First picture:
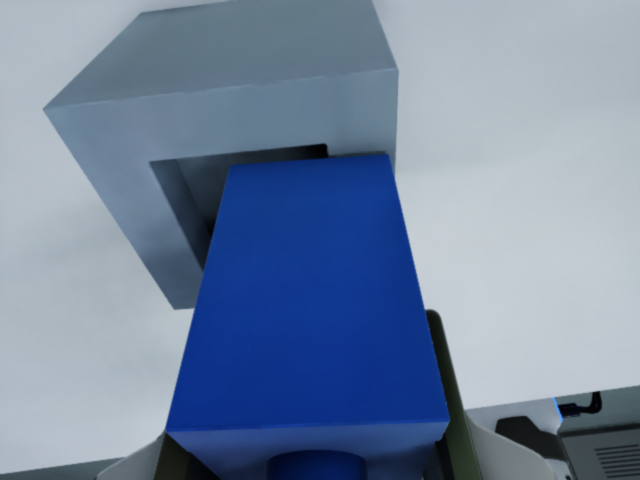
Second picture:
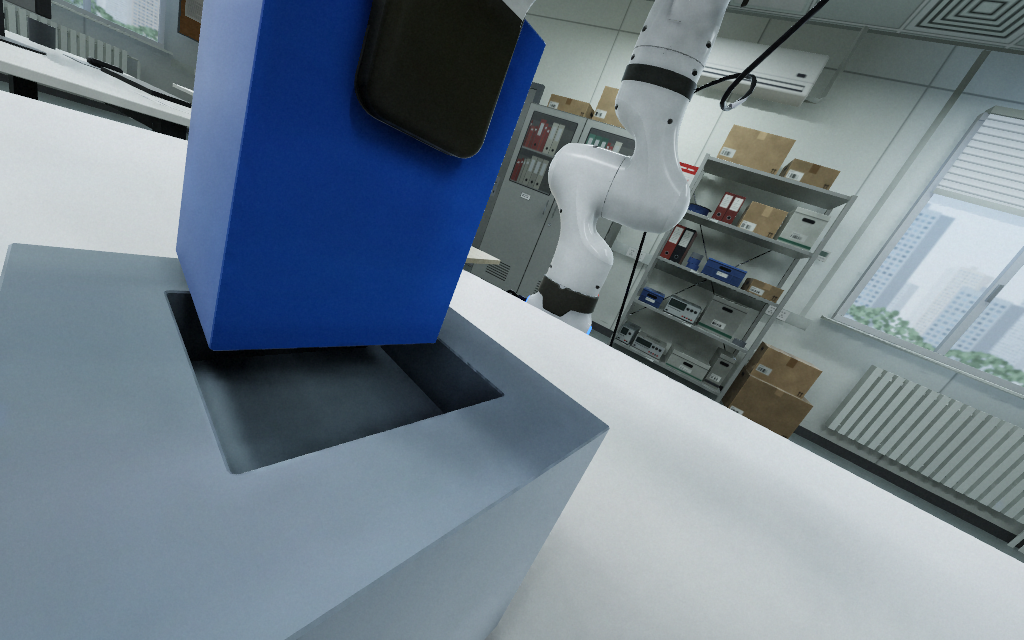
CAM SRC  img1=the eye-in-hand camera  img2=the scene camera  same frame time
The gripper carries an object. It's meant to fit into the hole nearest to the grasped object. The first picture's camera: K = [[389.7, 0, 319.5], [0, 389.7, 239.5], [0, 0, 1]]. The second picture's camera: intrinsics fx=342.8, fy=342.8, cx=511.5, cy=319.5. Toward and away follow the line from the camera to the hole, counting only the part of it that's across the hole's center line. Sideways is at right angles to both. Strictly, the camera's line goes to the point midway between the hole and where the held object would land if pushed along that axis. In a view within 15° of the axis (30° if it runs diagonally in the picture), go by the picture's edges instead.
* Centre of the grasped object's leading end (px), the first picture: (315, 217)
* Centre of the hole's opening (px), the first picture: (256, 220)
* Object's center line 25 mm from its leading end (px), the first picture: (315, 280)
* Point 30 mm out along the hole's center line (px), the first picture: (244, 295)
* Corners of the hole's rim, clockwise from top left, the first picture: (147, 161), (327, 143), (340, 265), (204, 276)
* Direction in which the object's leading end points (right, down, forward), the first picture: [-0.01, -0.73, 0.68]
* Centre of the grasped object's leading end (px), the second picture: (313, 300)
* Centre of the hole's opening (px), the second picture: (349, 347)
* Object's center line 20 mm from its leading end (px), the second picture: (332, 221)
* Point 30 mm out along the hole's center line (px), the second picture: (384, 212)
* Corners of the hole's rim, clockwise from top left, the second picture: (163, 290), (393, 299), (505, 395), (230, 475)
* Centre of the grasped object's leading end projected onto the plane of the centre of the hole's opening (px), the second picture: (311, 306)
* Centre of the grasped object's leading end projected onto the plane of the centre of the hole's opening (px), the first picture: (315, 213)
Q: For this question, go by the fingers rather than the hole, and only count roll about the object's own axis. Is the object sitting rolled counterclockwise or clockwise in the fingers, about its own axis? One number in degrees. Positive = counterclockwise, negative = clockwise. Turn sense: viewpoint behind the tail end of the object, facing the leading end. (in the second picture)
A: -1.0
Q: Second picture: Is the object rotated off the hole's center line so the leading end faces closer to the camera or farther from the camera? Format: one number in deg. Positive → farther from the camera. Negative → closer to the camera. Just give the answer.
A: -0.4
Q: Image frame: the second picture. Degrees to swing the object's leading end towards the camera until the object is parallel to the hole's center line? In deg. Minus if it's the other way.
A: -0.4
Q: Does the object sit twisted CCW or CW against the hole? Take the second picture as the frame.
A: It sits twisted 2.0° CW.
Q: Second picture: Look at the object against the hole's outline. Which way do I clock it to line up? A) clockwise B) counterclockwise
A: B
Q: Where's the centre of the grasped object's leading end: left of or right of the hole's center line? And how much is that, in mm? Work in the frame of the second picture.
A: 9 mm left
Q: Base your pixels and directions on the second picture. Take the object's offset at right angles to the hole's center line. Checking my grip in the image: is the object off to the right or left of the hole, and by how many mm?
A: Left, 9 mm
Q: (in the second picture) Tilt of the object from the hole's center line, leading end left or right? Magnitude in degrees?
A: 1.3° left
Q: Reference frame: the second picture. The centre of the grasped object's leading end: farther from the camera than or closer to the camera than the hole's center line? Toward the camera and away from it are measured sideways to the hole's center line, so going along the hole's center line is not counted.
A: Farther
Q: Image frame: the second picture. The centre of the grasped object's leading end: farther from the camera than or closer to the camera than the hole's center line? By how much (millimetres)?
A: 17 mm farther
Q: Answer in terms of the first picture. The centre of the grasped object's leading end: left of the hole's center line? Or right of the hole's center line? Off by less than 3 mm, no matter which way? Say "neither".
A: Right
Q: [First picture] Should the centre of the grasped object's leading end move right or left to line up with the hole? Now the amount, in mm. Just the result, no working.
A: 19 mm left
